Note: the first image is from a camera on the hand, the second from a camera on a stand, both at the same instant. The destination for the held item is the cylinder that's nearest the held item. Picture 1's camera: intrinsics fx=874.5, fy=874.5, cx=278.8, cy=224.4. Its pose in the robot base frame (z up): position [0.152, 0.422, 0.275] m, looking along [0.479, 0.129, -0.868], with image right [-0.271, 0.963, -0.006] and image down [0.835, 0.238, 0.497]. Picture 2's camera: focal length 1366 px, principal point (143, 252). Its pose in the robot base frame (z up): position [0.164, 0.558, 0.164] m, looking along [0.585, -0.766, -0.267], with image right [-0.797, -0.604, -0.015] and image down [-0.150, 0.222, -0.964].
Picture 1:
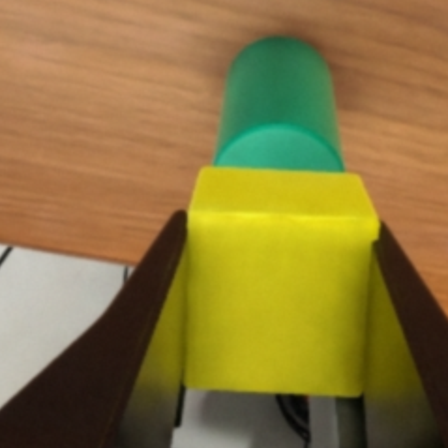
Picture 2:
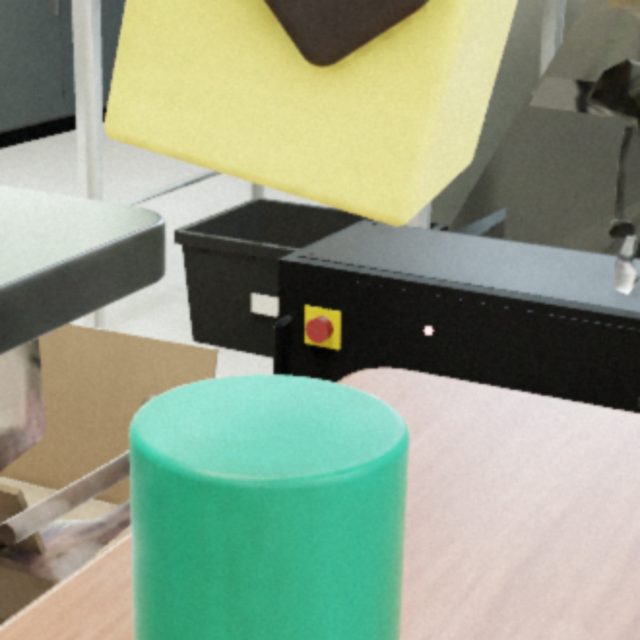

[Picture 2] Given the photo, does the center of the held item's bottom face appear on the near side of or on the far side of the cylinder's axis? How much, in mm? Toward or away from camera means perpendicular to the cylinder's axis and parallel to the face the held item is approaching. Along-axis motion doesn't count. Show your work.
Picture 2: leading end at (295, 154), cylinder at (268, 420)
Picture 1: leading end at (275, 247), cylinder at (278, 187)
Let g be the gap along the axis, d the offset away from picture 2's camera, and s the offset to the right in picture 2
s ≈ 2.4 mm
In picture 2 it looks 26.3 mm out along the axis: 0.92 g + 0.38 d = 26.3
In picture 1 it looks -0.3 mm across the axis (right is positive): -0.96 d - 0.28 s = -0.3
Solving: g = 28.7 mm, d = -0.4 mm
So: 0.4 mm to the near side
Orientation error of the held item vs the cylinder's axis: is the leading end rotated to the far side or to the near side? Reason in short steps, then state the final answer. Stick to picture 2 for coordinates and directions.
If it were straight, the held item would be seen about 79° from end-on
It's seen about 75° from end-on
Its rear end leans 79 - 75 = 4° to the near side, so its leading end points to the far side
So: far side
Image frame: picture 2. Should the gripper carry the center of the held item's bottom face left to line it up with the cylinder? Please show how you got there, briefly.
Leading end at (295, 154), cylinder at (268, 420)
Gap along the axis ≈ 28.7 mm
Pushed straight on, it lands at (291, 422)
Its miss has a component of 22.9 px right
Scale that way ≈ 9.55 px/mm
Offset = 22.9 / 9.55 = 2.4 mm
So: yes
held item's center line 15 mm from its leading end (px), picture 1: (275, 277)
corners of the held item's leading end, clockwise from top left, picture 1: (200, 163), (360, 172), (346, 327), (195, 318)
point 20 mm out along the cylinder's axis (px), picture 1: (277, 235)
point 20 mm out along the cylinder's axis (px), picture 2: (270, 237)
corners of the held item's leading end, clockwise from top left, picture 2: (96, 138), (211, 94), (473, 168), (404, 233)
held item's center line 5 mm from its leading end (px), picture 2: (306, 106)
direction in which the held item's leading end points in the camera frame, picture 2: [-0.18, 0.92, 0.34]
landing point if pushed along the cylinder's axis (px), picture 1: (277, 177)
